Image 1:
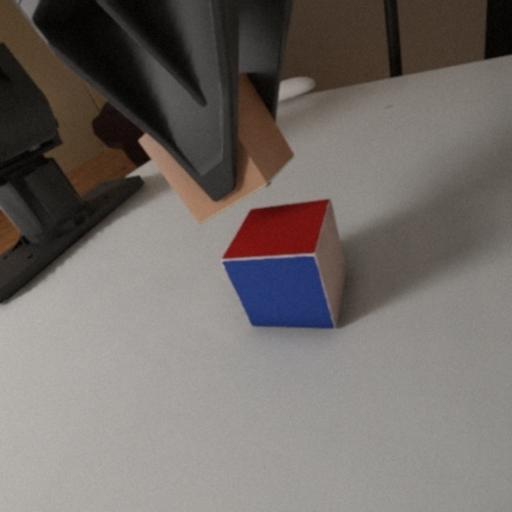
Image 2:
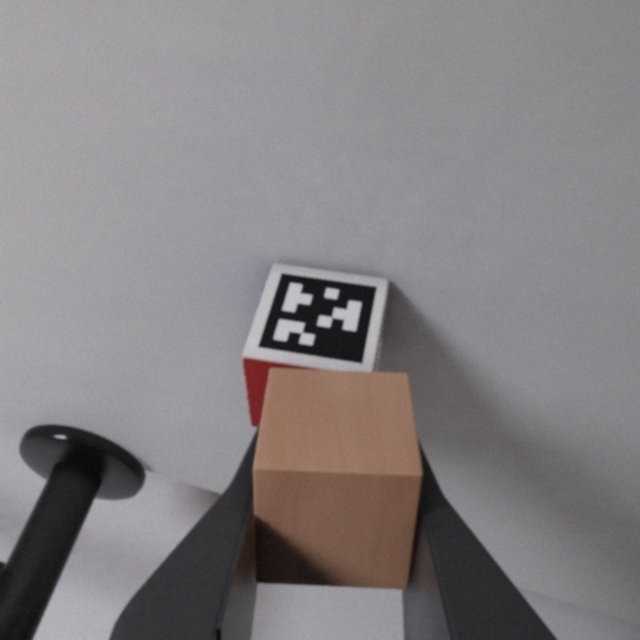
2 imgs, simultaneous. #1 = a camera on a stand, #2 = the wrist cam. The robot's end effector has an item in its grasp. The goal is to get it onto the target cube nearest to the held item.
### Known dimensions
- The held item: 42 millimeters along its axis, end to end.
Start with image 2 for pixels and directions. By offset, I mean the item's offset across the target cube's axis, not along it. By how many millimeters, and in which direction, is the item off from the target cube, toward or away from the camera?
13.7 mm toward the camera
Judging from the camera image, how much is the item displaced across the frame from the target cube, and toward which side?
10.4 mm toward the right
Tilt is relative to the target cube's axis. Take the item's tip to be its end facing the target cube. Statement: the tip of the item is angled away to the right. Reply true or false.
false
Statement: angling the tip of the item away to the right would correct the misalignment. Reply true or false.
true
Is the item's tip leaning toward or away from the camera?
It's leaning away from the camera.
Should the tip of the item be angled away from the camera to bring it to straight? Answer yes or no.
no
